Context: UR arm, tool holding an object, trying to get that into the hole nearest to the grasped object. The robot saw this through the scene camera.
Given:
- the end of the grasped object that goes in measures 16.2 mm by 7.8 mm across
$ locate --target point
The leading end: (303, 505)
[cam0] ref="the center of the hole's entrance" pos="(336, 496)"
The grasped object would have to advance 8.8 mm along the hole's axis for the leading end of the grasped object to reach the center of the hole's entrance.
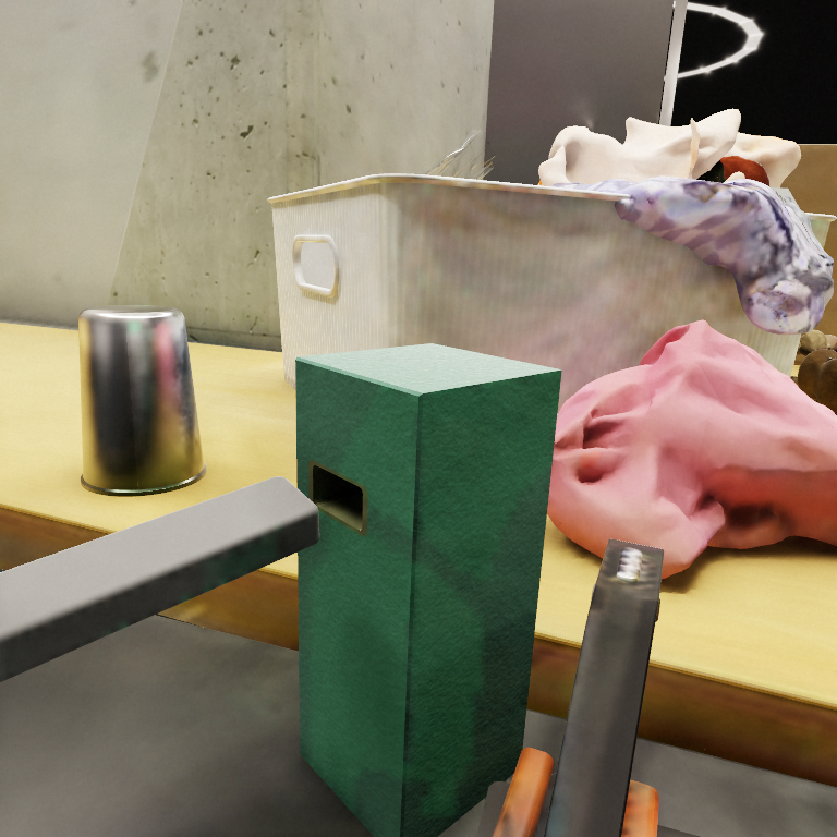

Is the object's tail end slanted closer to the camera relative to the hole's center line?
no
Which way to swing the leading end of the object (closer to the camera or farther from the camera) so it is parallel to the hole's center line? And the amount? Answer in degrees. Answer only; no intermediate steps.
4° farther
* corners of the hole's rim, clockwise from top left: (312, 463), (362, 488), (362, 531), (313, 503)
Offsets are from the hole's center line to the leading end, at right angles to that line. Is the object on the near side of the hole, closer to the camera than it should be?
Yes
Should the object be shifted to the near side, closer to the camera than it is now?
No
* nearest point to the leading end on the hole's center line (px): (299, 507)
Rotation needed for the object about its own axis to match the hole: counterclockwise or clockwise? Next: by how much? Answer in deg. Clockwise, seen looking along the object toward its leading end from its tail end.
6° counterclockwise
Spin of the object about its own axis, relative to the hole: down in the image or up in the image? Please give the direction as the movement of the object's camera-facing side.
down
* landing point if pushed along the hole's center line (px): (340, 494)
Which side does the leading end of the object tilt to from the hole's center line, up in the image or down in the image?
up
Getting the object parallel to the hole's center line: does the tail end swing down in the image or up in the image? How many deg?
5° up
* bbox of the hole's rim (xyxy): [312, 463, 362, 531]
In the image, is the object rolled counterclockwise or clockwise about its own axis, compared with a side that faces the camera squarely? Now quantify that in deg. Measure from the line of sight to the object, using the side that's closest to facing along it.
35° clockwise
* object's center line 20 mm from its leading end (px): (205, 543)
